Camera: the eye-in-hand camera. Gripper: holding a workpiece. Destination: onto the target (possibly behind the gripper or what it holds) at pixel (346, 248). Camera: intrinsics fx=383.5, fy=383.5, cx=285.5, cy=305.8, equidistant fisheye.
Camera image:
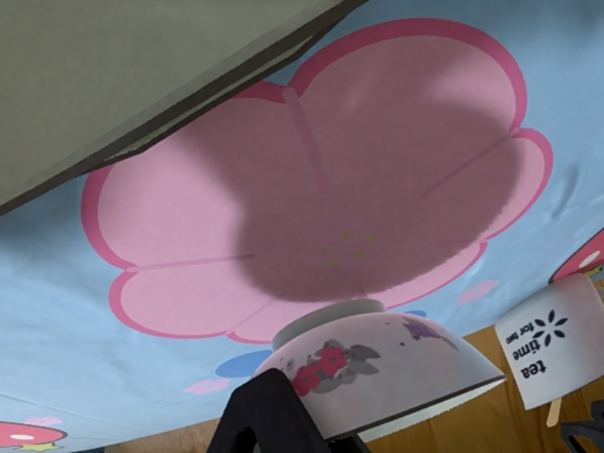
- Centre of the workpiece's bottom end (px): [329, 330]
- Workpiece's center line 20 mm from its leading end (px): [349, 386]
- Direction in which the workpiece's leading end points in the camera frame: [-0.28, -0.87, 0.42]
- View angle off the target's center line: 61°
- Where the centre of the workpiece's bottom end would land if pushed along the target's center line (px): [311, 277]
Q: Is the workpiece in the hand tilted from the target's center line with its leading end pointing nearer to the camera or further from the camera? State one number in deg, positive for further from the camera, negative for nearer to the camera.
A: 0
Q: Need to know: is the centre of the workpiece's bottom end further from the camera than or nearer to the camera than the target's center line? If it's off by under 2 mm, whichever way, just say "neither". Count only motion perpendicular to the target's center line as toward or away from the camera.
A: Further
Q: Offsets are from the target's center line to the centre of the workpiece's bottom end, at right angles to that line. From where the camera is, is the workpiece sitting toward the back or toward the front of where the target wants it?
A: back
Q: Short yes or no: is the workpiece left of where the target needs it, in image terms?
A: Yes
